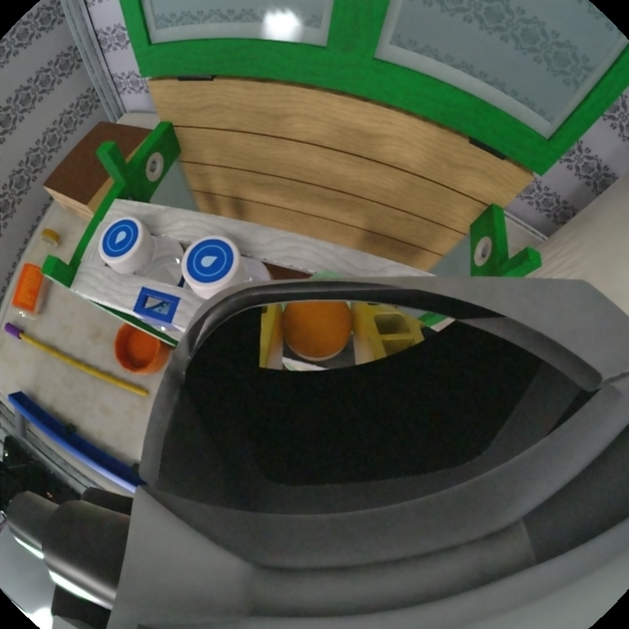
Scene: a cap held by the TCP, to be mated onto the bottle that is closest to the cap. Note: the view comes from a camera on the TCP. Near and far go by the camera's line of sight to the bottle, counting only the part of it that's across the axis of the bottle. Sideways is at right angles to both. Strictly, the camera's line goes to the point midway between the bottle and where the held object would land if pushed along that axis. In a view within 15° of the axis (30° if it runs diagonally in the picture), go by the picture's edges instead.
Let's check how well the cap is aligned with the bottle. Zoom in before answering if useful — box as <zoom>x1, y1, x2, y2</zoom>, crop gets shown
<zoom>220, 240, 400, 420</zoom>
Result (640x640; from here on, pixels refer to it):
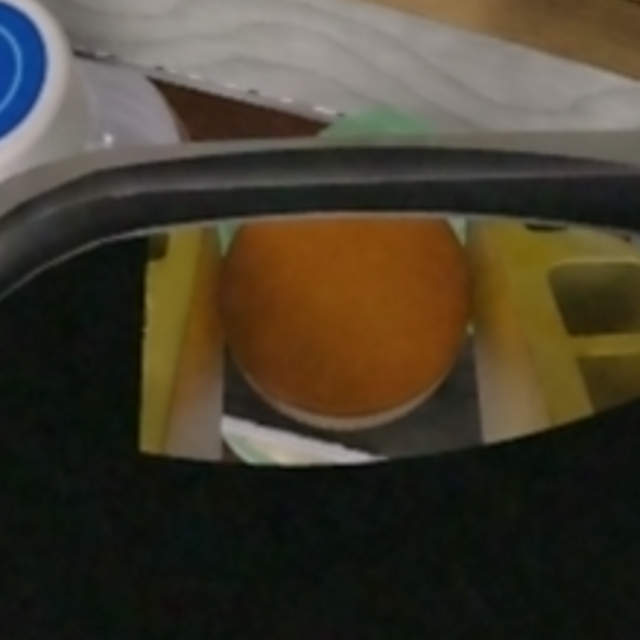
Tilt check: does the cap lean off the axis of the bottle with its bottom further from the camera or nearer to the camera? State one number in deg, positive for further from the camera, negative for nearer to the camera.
4
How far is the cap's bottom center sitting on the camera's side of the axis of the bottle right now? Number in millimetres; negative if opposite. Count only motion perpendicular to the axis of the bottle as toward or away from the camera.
18
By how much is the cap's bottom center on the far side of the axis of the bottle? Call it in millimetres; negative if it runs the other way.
-18
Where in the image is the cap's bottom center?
[344, 309]
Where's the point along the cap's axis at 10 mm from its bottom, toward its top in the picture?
[345, 293]
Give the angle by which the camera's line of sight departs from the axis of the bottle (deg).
21
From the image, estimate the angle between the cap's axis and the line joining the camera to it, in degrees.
11
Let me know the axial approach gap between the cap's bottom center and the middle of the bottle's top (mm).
3
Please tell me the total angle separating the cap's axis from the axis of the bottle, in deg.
6
